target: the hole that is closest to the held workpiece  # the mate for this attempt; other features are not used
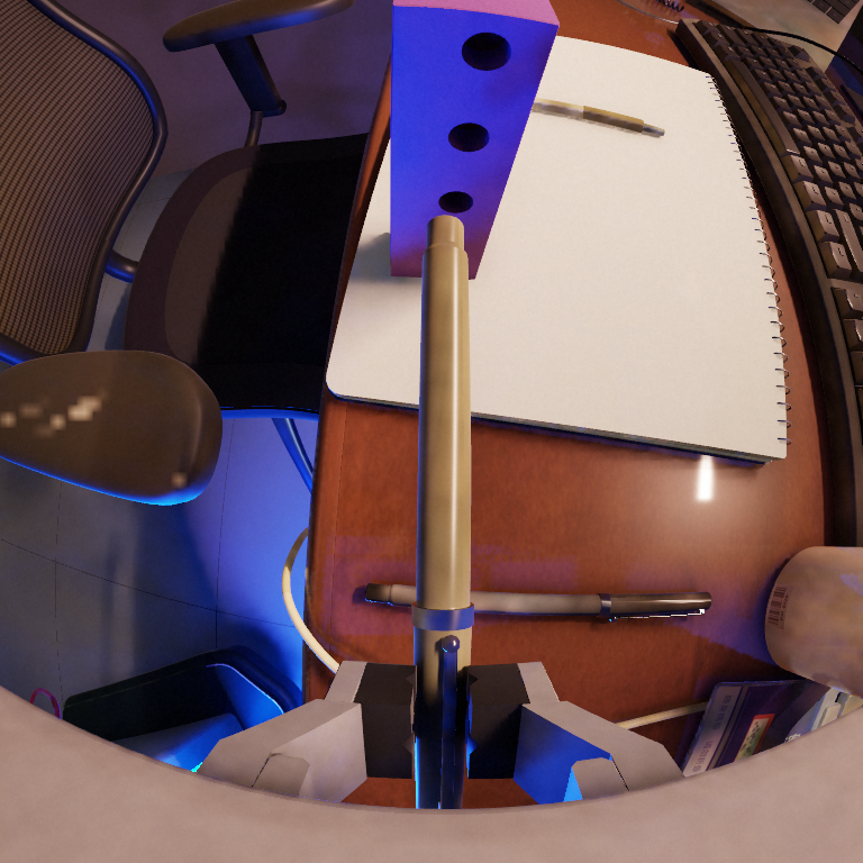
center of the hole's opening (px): (468,137)
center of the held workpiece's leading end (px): (445,225)
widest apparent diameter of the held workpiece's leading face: 37 px
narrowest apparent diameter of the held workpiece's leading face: 22 px
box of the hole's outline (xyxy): [448, 122, 489, 152]
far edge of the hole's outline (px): (468,152)
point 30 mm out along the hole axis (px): (473,214)
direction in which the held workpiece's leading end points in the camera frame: [0.01, -0.98, 0.20]
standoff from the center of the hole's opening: 33.4 mm
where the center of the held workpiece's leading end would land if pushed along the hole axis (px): (444,138)
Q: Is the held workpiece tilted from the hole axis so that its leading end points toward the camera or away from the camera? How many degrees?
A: away, 0.4°
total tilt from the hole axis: 0.4°
